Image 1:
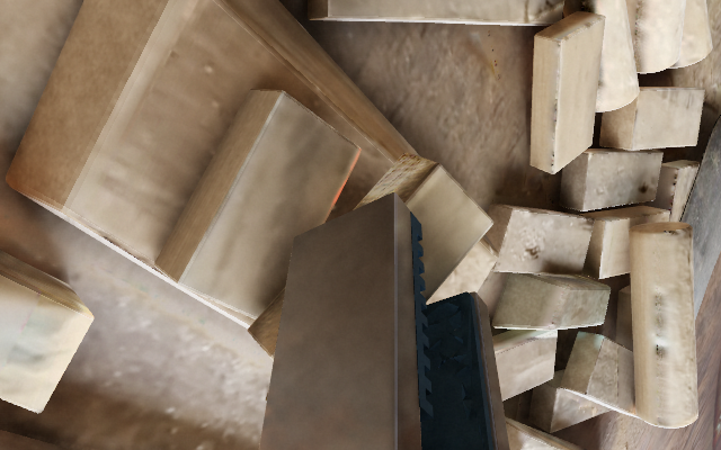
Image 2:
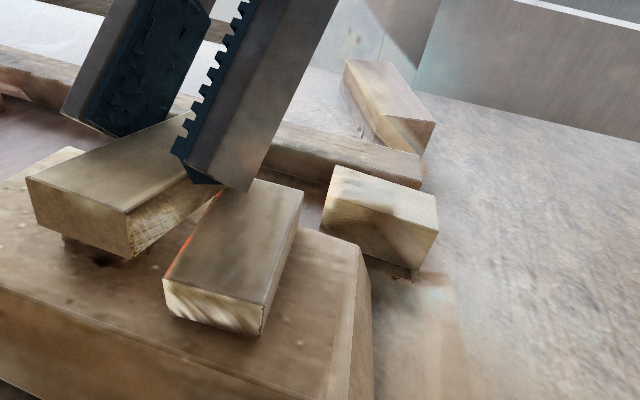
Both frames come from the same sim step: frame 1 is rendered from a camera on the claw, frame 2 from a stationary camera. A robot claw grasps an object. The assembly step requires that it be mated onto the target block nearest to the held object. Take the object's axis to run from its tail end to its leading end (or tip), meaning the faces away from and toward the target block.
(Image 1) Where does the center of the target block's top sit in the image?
[277, 212]
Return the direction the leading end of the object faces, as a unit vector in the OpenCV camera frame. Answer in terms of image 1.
[-0.52, -0.29, 0.80]
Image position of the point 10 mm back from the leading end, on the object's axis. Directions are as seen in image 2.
[167, 157]
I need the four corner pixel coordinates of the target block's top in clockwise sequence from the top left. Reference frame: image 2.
[229, 170], [306, 189], [264, 307], [157, 279]
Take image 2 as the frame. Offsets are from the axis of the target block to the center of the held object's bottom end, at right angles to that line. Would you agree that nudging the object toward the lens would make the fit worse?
No
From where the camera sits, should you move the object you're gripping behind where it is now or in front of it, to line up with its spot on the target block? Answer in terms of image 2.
In front
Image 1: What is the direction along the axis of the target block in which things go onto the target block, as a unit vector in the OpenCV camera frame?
[-0.58, -0.21, 0.79]
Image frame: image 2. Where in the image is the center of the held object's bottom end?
[168, 190]
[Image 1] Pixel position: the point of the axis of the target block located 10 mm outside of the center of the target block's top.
[301, 222]
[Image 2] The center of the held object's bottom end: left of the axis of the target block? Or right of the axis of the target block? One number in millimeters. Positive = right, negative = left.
-18.9
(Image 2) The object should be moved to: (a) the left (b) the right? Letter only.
b
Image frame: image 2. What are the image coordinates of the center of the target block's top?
[244, 227]
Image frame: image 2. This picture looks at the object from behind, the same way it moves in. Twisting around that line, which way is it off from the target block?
Clockwise.
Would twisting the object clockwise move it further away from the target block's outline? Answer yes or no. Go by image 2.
Yes
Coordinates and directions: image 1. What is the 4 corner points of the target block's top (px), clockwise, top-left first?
[282, 87], [366, 148], [272, 328], [173, 286]
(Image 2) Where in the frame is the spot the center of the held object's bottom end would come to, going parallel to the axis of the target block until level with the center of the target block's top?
[170, 205]
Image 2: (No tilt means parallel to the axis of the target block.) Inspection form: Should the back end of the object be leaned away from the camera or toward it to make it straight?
The back end should be leaned 5° toward the camera.
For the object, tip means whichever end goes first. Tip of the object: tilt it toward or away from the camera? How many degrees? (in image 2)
Away, 5°
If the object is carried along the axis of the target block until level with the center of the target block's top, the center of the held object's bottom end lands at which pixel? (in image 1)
[345, 257]
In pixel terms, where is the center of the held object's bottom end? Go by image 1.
[359, 263]
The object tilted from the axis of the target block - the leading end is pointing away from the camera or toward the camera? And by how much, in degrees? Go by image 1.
away, 1 deg
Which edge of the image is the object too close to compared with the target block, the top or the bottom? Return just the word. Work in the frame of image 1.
bottom
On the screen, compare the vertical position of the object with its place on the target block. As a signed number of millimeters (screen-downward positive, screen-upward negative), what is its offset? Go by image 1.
+3.2 mm
